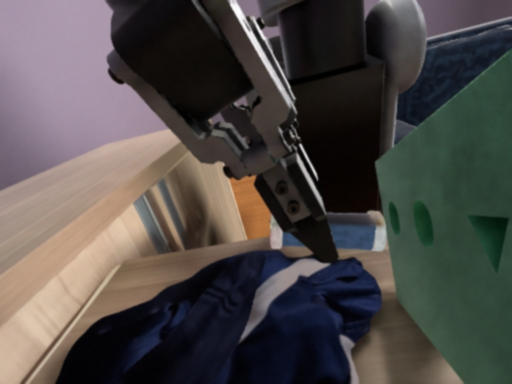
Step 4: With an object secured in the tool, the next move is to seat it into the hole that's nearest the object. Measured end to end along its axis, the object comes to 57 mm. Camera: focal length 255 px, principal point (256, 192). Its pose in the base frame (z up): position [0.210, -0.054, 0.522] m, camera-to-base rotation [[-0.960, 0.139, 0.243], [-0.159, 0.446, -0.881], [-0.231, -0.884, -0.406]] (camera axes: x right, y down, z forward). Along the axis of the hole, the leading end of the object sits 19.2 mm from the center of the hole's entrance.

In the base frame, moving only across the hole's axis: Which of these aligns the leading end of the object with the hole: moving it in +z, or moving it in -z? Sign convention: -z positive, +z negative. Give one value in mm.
-2
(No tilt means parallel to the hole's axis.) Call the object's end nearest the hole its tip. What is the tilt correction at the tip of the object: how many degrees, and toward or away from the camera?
5.2° toward the camera
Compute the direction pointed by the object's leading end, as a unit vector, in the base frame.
[-0.99, -0.01, -0.14]
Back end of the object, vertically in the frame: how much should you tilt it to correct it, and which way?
6.3°, down
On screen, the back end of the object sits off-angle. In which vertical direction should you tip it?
Down
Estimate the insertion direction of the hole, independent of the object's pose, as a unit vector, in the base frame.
[-1.00, 0.00, 0.00]
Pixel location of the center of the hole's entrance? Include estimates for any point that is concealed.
(422, 223)
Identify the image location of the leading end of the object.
(380, 230)
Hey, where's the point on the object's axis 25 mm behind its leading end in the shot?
(330, 230)
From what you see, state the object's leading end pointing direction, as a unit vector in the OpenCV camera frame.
[0.98, -0.02, -0.18]
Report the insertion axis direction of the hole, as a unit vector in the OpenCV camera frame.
[0.96, -0.14, -0.24]
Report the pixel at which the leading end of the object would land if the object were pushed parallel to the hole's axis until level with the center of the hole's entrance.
(422, 226)
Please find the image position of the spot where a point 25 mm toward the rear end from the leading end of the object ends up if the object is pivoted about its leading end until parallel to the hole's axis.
(330, 235)
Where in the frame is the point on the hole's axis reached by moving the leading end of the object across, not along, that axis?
(380, 227)
